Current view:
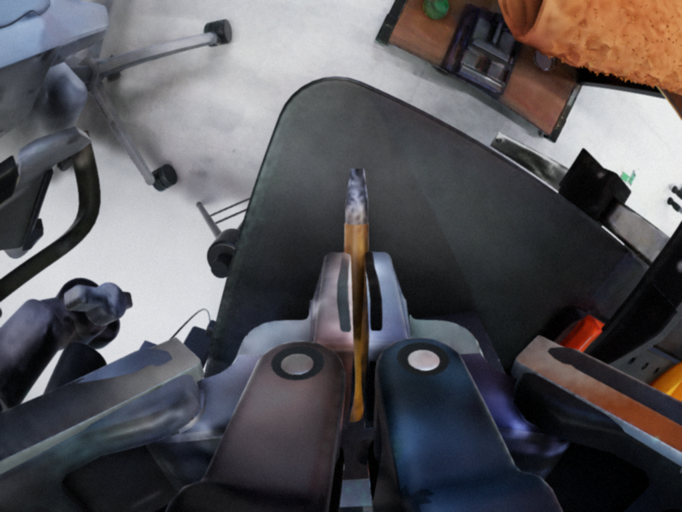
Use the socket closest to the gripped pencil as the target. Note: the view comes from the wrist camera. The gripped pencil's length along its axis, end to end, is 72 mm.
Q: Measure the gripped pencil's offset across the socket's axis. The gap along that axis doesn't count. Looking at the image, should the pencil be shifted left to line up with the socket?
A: No

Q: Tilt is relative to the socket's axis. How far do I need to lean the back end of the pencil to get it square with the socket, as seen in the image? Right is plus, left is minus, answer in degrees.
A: -9°

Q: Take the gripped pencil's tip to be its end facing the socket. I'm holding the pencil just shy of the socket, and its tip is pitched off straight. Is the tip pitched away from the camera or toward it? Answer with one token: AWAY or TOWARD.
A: TOWARD

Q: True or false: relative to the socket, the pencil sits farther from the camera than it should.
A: True

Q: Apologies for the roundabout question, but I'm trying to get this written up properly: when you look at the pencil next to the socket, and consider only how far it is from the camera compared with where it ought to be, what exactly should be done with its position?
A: Move it closer to the camera

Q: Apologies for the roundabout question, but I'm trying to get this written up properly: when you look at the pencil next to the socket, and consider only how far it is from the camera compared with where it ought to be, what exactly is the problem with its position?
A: It's too far from the camera
